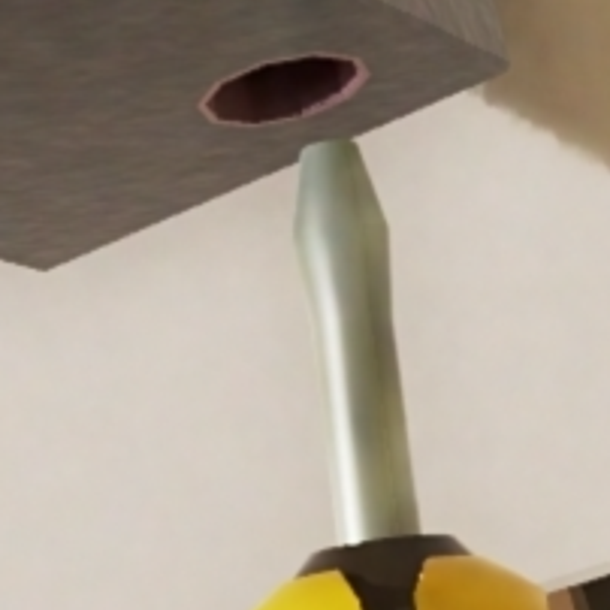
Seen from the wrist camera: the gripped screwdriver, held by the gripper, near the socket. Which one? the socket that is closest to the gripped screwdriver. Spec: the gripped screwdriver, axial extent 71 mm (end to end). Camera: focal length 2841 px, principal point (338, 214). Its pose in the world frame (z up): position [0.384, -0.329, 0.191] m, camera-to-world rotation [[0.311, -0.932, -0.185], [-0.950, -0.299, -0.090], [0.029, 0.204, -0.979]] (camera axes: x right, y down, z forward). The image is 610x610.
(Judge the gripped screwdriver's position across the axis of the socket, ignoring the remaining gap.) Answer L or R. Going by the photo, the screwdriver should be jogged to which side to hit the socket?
L
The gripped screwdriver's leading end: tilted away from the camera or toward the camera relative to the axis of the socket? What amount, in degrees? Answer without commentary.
5 deg toward
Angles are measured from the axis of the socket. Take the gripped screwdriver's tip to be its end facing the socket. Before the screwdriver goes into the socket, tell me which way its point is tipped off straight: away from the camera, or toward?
Toward
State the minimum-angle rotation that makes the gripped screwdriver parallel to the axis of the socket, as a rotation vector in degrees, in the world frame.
[0, 6, 5]
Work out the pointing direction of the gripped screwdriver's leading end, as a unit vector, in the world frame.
[0.82, 0.39, -0.42]
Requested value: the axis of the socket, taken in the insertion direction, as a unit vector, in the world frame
[0.73, 0.46, -0.50]
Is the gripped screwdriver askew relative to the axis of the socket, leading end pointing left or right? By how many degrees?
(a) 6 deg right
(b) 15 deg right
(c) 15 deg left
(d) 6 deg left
a
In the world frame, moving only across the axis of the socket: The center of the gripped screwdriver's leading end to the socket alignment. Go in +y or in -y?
+y
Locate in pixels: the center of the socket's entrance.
(284, 90)
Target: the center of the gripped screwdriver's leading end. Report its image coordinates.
(329, 147)
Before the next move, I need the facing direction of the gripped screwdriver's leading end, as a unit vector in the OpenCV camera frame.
[-0.13, -0.97, 0.22]
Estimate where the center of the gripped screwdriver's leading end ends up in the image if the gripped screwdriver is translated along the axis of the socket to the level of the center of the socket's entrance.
(314, 84)
